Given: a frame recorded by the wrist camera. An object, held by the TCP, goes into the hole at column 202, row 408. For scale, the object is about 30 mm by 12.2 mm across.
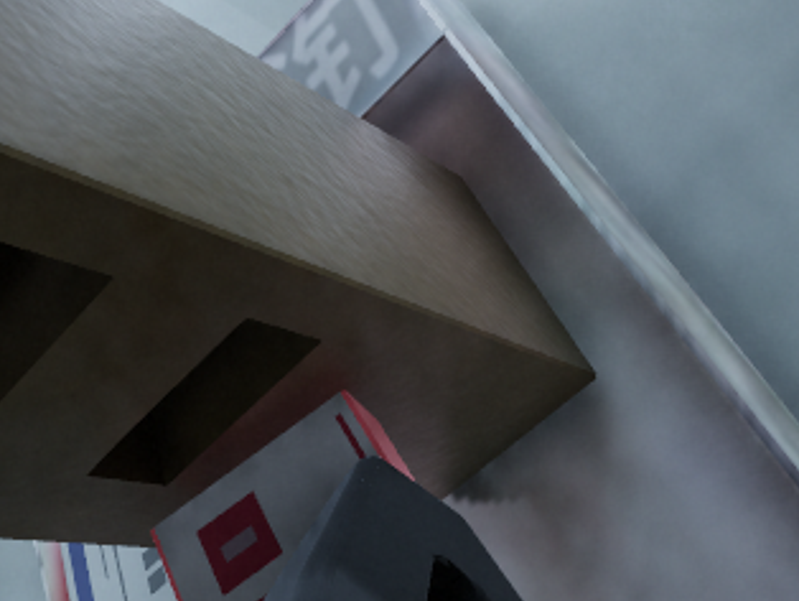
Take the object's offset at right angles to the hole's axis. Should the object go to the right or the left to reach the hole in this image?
The left

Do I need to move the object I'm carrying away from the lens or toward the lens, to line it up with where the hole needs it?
I need to move it toward the lens.

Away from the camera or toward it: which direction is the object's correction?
Toward the camera.

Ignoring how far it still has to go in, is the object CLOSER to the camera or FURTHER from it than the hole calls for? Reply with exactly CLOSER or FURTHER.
FURTHER

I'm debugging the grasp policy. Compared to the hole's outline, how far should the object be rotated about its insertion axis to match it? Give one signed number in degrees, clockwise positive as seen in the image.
-20°

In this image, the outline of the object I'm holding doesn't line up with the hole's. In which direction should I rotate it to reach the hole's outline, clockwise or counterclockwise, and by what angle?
Counterclockwise, 20°.

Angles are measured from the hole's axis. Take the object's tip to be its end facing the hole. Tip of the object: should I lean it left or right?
Right.
